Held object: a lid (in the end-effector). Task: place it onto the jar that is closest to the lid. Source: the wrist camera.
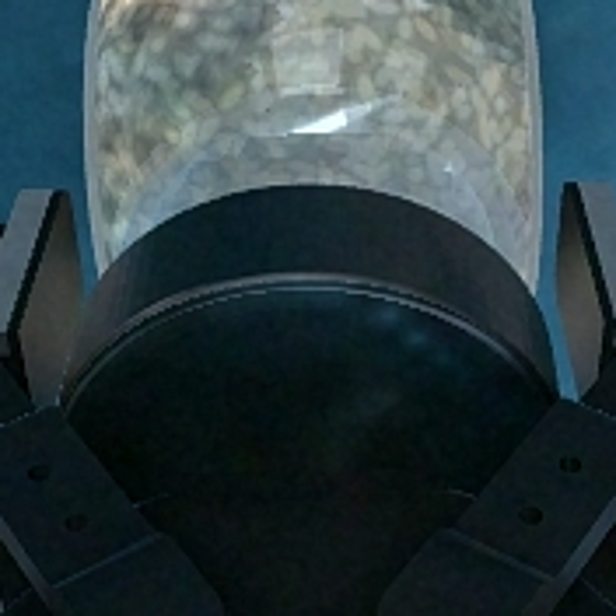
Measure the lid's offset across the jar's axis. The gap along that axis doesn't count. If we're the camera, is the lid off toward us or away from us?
toward us
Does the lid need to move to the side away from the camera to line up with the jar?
Yes
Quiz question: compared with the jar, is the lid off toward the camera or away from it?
Toward it
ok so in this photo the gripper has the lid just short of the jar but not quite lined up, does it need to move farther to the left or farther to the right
farther to the right
